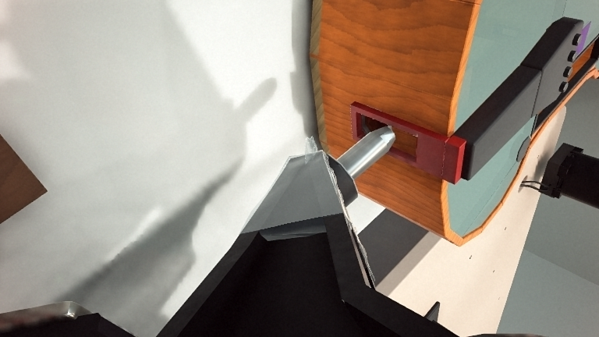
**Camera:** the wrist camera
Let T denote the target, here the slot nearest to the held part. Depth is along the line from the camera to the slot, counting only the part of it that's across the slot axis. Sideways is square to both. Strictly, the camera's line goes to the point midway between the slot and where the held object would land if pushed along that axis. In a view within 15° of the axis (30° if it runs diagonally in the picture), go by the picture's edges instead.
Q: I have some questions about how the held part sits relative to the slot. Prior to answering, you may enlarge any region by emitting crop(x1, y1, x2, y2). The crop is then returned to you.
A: crop(290, 0, 520, 230)
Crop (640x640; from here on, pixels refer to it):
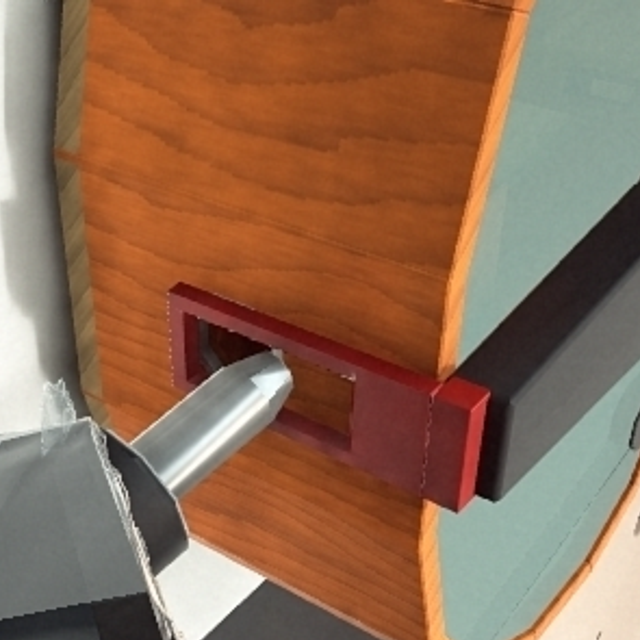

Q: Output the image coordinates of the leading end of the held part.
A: (278,368)

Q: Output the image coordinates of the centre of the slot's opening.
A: (265,380)

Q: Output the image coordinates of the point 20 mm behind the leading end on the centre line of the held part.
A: (148,475)

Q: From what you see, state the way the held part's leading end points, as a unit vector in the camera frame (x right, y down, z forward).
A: [0.76, -0.62, 0.19]

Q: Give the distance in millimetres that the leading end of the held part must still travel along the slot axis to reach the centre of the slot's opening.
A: 9 mm

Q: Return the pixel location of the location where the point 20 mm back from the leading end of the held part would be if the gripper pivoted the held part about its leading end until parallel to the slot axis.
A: (167,461)

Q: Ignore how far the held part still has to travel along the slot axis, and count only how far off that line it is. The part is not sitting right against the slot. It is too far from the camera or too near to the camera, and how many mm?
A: Too near to the camera, by 13 mm.

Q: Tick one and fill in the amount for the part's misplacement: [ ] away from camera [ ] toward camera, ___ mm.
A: Toward camera, 13 mm

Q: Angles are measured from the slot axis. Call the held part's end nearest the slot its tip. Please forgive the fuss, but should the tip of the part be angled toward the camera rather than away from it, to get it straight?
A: No

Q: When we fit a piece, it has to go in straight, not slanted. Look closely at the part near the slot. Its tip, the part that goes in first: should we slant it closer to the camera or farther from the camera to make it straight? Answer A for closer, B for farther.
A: B
